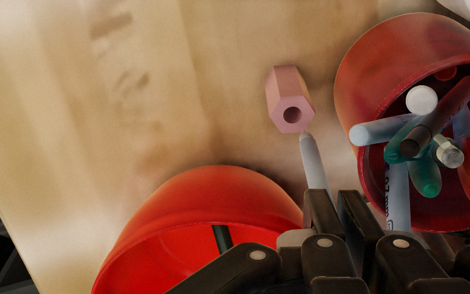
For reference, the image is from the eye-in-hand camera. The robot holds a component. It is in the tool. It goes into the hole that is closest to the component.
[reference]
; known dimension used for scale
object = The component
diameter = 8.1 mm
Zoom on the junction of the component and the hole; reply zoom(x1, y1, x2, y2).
zoom(260, 80, 360, 180)
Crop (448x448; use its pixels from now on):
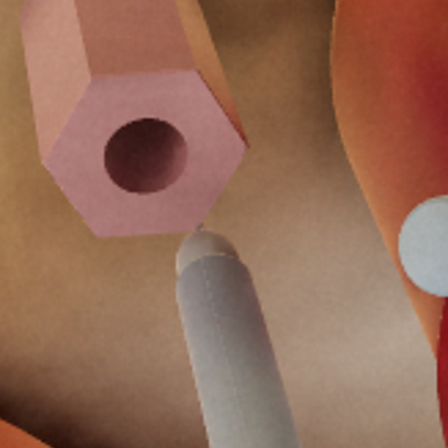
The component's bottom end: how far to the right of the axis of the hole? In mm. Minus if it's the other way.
+3.6
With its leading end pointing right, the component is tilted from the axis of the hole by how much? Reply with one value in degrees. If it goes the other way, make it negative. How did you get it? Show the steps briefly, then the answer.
Leading end at (198, 224)
30 mm back along its center line: (235, 368)
If it were straight, that would be at (238, 367)
The difference has a component of 3.2 px left
At about 10.35 px/mm, that's 3.2 / 10.35 = 0.3 mm
Its back end leans asin(0.3 / 30) = 1° that way, so its leading end points right
=> +1
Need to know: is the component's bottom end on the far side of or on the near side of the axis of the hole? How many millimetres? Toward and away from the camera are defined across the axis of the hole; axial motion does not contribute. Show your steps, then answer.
Leading end at (198, 224), hole at (145, 156)
Gap along the axis ≈ 3.7 mm
Pushed straight in, it lands at (193, 209)
Its miss has a component of 63.7 px to the far side
Scale that way ≈ 7.98 px/mm
Offset = 63.7 / 7.98 = 8.0 mm
=> Far side, 8.0 mm
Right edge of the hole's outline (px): (186, 145)
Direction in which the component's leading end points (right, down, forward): [0.01, -0.50, 0.87]
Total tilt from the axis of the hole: 1°
